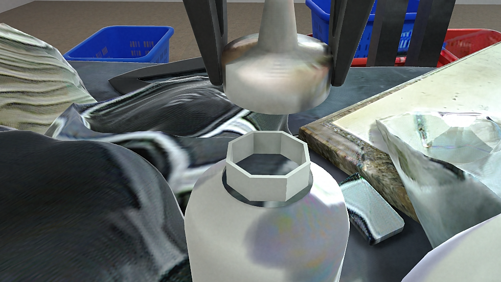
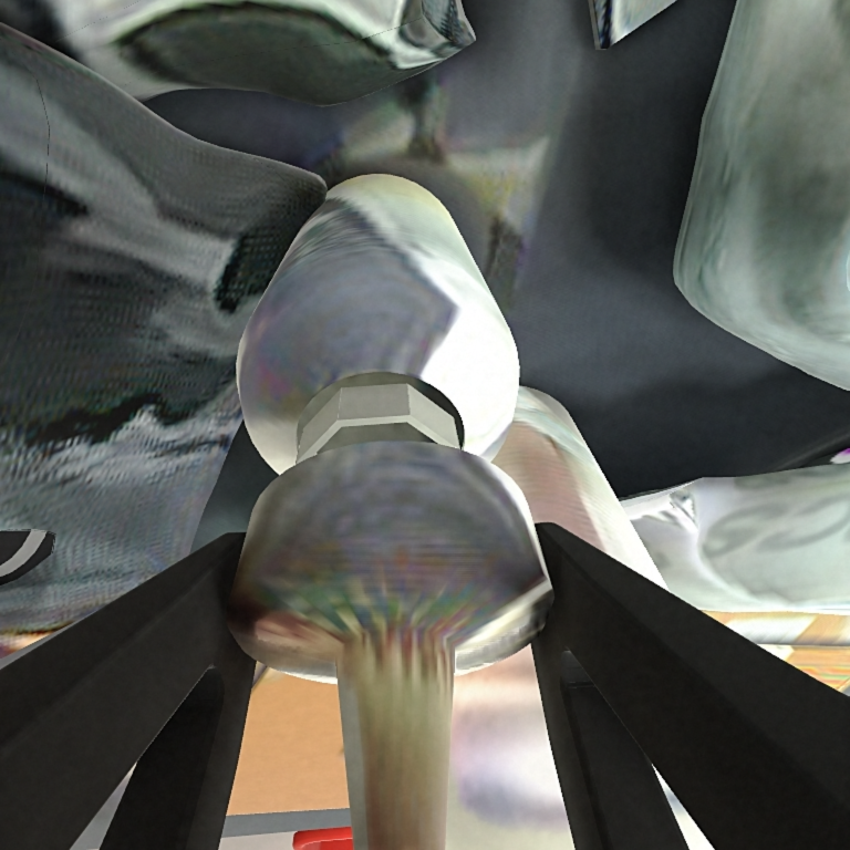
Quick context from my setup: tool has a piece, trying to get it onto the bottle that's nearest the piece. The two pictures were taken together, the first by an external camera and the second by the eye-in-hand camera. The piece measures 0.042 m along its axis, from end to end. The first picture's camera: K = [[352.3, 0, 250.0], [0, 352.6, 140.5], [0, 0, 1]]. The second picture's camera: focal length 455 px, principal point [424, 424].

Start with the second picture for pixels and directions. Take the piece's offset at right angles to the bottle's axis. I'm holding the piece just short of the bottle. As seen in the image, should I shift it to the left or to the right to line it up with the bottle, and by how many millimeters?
To the left, 1.8 mm
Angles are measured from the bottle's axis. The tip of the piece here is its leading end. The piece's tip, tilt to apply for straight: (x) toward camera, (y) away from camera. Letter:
y
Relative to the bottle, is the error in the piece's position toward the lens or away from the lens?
Toward the lens
